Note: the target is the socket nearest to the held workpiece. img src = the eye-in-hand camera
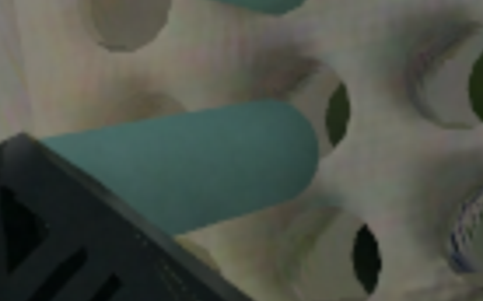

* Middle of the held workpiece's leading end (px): (268, 151)
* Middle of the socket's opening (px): (299, 110)
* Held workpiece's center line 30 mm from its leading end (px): (144, 181)
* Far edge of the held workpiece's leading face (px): (218, 146)
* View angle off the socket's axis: 19 degrees
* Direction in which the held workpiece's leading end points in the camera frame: [0.35, 0.05, 0.94]
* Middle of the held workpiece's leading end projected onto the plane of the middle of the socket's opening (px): (271, 151)
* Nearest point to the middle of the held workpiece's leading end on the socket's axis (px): (296, 109)
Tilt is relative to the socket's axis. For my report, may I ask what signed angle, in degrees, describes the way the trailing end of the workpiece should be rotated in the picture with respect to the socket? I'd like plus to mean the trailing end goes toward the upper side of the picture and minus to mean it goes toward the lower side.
+5°
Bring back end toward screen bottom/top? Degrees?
Toward screen top, 5°
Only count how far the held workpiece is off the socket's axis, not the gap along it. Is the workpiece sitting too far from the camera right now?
Yes
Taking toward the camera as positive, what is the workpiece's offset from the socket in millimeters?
-2.0 mm
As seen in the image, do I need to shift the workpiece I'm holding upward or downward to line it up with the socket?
upward
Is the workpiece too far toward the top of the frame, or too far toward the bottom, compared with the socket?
Too far toward the bottom
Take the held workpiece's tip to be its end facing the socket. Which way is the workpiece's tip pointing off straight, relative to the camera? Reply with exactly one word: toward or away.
away
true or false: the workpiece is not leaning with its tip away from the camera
false
